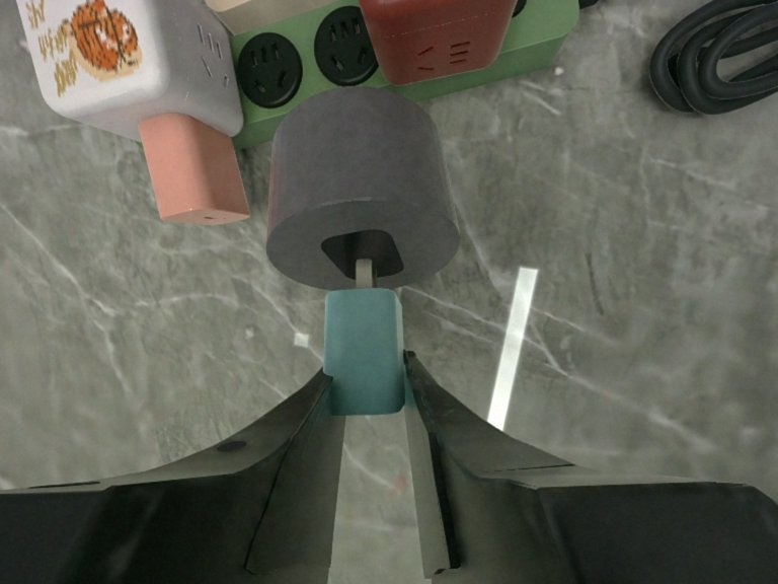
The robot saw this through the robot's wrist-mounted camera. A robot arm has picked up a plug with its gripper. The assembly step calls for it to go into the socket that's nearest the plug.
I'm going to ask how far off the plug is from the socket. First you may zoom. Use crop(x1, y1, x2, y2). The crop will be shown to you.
crop(230, 150, 490, 410)
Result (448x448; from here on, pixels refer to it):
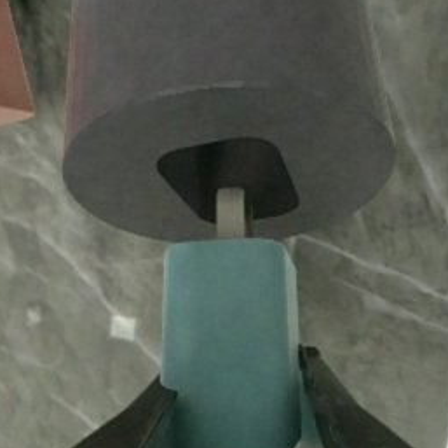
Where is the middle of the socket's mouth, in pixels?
(234, 187)
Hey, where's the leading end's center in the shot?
(235, 196)
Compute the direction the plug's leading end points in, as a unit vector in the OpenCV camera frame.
[-0.02, -0.97, 0.23]
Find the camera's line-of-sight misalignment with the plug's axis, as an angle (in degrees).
72°
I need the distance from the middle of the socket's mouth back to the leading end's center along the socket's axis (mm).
2.7 mm
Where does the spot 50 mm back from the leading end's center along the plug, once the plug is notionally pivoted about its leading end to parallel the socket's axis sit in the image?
(249, 403)
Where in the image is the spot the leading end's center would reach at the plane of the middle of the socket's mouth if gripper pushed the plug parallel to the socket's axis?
(235, 187)
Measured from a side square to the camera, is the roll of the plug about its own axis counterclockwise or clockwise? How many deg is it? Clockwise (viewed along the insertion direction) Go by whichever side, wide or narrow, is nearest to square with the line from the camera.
counterclockwise, 11°
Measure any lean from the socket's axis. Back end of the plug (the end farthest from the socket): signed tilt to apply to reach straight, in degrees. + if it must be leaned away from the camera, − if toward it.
-8°
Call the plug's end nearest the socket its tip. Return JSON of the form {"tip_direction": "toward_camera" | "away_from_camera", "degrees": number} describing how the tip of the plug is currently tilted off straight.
{"tip_direction": "toward_camera", "degrees": 8}
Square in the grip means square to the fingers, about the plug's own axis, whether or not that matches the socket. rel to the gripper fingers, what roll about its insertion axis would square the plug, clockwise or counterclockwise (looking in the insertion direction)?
clockwise
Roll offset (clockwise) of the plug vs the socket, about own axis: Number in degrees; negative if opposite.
5
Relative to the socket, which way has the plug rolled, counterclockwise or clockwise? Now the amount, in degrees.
clockwise, 5°
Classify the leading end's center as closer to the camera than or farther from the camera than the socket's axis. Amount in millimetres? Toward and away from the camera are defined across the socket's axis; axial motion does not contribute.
closer, 0.1 mm
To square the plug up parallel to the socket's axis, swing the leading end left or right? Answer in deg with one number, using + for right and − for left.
-3
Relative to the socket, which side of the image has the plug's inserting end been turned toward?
Right
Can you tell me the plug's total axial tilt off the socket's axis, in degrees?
8°
